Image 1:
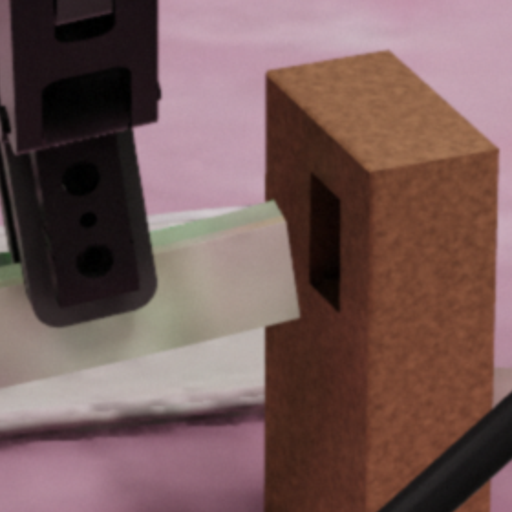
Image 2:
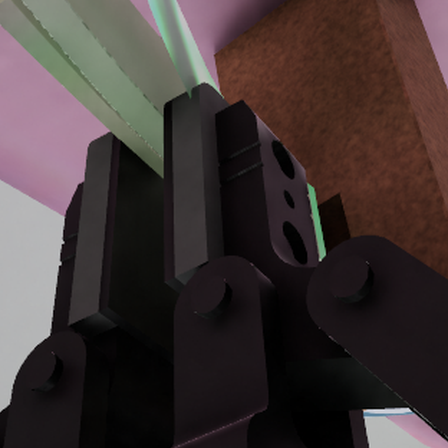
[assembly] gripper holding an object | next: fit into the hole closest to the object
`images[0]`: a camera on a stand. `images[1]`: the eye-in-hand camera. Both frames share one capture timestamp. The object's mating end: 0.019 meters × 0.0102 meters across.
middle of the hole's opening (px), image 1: (324, 242)
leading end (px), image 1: (287, 258)
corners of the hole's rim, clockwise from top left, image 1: (310, 170), (340, 200), (339, 313), (309, 283)
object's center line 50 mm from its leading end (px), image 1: (9, 319)
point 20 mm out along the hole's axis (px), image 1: (219, 261)
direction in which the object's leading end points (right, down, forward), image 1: [0.97, -0.21, 0.11]
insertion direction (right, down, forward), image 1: [0.93, -0.17, 0.34]
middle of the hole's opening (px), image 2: (324, 253)
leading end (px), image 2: (299, 234)
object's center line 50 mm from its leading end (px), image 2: (141, 70)
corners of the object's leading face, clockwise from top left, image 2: (272, 208), (314, 188), (327, 263), (282, 284)
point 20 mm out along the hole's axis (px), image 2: (257, 219)
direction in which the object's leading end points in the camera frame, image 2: [0.48, 0.59, 0.65]
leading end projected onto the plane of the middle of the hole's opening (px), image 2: (322, 246)
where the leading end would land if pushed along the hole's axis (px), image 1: (325, 251)
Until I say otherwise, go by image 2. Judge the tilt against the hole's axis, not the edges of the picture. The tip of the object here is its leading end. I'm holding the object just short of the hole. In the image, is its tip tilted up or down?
Down
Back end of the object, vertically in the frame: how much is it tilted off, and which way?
13.2°, up
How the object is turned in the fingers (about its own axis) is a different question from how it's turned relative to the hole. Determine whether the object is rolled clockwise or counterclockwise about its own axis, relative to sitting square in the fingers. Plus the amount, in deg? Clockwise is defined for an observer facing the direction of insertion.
counterclockwise, 1.1°
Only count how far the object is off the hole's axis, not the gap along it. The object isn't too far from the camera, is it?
Yes, it is.
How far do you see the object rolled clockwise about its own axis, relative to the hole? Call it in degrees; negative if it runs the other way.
-1.4
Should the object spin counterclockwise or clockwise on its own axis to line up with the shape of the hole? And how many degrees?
clockwise, 1.4°
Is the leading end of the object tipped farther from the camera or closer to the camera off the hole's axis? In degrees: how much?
farther, 1.0°
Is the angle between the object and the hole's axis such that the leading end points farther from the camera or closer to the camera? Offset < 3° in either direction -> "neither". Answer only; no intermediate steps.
neither
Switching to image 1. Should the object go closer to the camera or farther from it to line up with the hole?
Closer
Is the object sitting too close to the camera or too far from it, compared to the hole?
Too far
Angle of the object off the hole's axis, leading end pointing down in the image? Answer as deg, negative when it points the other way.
-2.0
